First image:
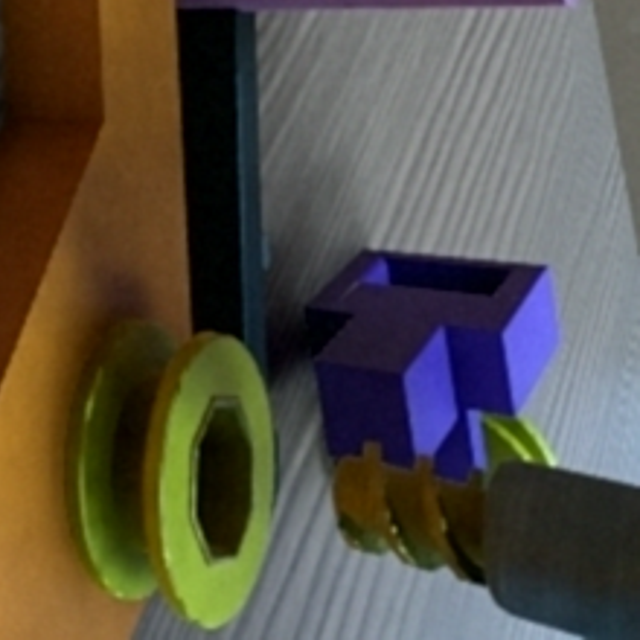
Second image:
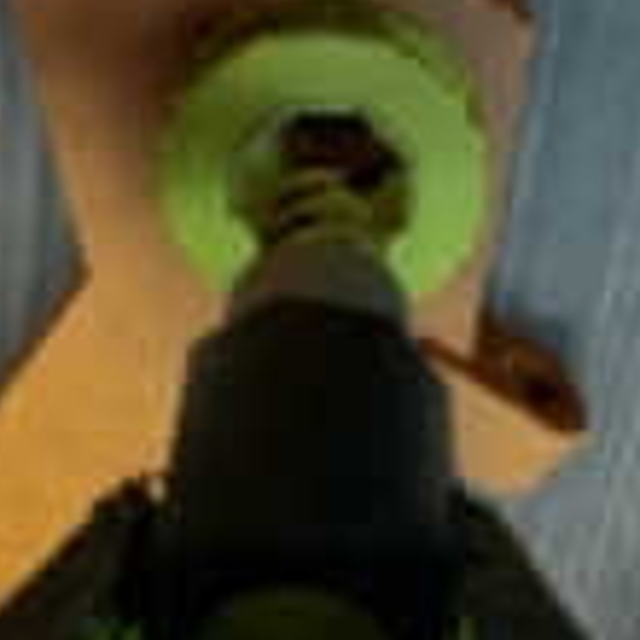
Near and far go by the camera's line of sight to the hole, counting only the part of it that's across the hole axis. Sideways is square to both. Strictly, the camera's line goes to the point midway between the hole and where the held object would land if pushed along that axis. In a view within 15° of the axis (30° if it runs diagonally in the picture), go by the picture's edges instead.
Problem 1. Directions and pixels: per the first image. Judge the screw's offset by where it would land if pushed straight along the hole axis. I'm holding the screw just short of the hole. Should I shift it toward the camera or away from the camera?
I should shift it toward the camera.

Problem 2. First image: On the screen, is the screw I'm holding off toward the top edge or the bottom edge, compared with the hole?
top

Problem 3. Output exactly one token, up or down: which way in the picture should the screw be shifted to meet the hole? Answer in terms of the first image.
down
